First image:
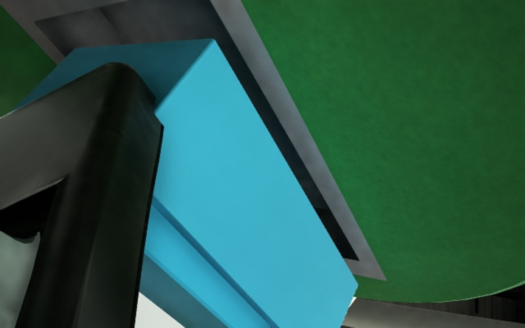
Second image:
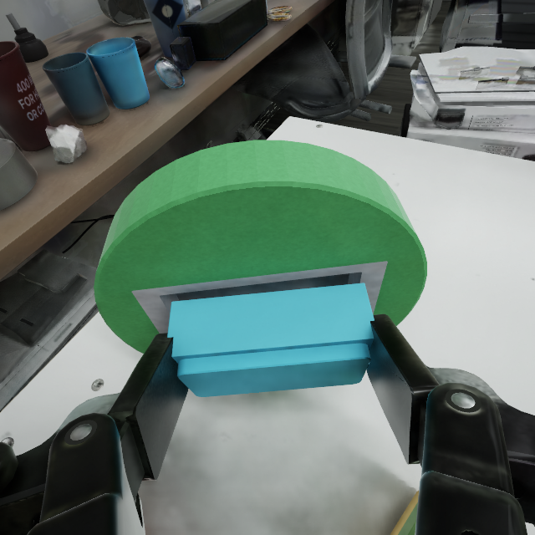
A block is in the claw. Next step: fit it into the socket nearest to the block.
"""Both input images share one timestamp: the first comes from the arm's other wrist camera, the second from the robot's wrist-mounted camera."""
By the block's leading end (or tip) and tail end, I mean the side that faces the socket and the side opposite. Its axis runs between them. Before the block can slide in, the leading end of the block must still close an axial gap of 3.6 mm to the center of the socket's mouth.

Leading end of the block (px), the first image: [235, 181]
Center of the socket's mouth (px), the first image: [219, 158]
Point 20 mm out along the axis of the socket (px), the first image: [168, 248]
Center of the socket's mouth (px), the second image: [265, 313]
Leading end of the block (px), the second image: [270, 314]
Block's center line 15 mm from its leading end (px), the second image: [273, 353]
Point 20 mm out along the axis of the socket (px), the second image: [269, 362]
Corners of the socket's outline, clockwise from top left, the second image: [159, 295], [362, 271], [351, 327], [188, 345]
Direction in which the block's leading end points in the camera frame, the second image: [-0.06, -0.82, 0.57]
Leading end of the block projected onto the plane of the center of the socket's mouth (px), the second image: [269, 306]
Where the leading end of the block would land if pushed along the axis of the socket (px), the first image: [242, 166]

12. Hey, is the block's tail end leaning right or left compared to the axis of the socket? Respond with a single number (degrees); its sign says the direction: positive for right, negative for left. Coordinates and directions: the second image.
-1

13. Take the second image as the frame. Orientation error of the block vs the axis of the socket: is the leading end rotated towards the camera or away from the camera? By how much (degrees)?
5° towards

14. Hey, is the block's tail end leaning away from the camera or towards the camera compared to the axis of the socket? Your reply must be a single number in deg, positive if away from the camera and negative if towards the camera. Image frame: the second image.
5

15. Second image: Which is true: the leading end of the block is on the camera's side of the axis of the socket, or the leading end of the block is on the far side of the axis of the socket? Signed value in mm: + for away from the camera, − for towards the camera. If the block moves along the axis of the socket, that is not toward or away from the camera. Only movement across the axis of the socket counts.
-4

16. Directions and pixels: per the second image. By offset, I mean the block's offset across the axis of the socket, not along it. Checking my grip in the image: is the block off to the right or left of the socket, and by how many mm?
Right, 2 mm

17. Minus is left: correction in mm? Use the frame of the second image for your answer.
-2 mm
